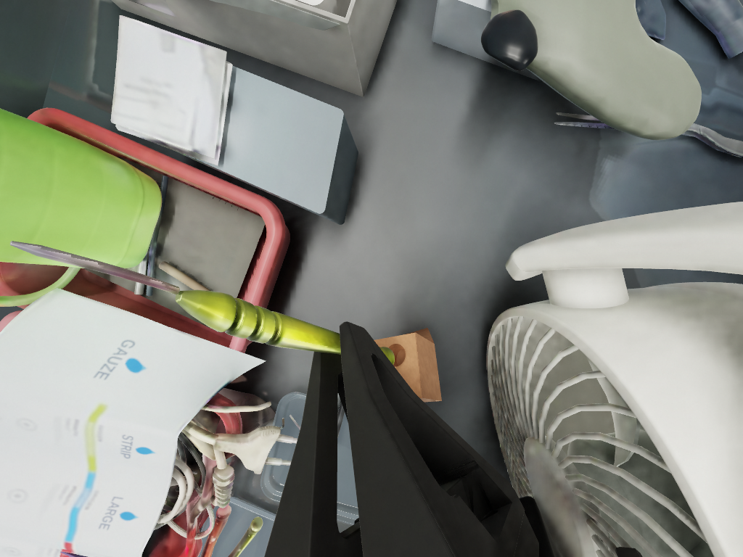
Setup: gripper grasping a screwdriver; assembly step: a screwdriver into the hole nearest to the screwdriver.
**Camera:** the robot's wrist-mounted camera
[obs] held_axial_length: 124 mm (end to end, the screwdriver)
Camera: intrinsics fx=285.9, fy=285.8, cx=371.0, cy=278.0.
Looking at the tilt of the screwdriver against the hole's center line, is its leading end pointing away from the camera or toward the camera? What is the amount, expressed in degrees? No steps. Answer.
0°
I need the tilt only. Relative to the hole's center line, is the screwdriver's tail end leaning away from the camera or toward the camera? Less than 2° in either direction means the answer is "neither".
neither
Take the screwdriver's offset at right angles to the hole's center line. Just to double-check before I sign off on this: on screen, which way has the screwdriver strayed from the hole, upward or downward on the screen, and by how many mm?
Downward, 4 mm
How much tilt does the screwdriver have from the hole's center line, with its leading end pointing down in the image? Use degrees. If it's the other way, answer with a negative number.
-2
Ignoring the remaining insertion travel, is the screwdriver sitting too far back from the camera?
No.
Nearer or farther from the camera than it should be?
nearer
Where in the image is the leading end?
(386, 359)
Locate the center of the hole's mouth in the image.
(395, 355)
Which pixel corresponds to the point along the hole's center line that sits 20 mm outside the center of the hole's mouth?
(376, 347)
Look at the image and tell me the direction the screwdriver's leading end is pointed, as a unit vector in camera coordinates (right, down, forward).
[0.51, 0.35, 0.78]
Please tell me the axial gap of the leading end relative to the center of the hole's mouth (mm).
12
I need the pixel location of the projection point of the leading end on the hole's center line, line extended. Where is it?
(385, 351)
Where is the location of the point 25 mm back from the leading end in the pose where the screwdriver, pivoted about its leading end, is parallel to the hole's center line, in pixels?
(358, 350)
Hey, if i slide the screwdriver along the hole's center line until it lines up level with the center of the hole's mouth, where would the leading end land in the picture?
(396, 363)
